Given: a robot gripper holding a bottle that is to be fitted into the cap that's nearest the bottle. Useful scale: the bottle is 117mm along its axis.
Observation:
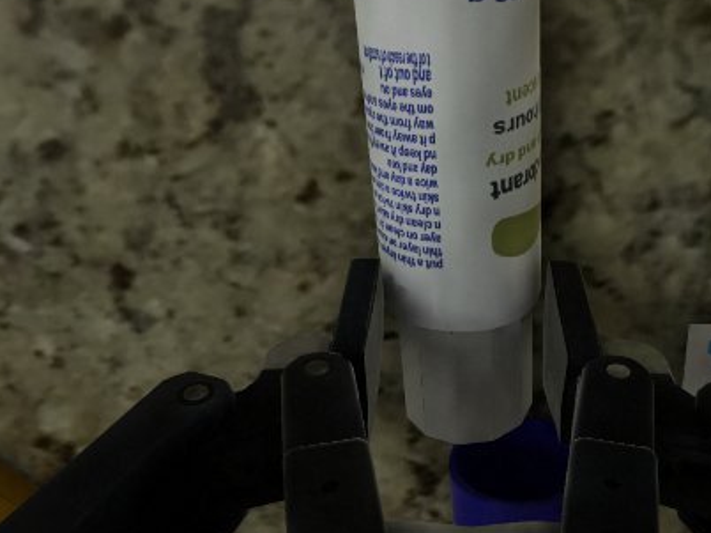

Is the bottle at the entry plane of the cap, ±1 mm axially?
No

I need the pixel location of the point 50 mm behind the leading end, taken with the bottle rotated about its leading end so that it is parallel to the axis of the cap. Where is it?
(460, 213)

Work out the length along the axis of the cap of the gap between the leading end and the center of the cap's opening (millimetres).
16.7 mm

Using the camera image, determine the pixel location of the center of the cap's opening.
(519, 457)

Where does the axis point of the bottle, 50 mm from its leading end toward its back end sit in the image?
(459, 224)

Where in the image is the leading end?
(467, 398)

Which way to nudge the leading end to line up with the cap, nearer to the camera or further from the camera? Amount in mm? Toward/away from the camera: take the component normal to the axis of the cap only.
Nearer, 1.9 mm

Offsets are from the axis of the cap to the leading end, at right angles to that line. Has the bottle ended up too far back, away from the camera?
Yes

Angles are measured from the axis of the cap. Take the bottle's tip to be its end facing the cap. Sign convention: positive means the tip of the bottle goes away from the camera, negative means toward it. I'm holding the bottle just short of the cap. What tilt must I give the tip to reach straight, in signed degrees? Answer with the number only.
-7

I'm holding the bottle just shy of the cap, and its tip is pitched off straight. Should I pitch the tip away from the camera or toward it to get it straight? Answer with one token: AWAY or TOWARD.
TOWARD

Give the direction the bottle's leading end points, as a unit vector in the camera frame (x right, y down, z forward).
[0.04, 0.90, 0.44]

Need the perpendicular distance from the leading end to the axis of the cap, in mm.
13.0 mm
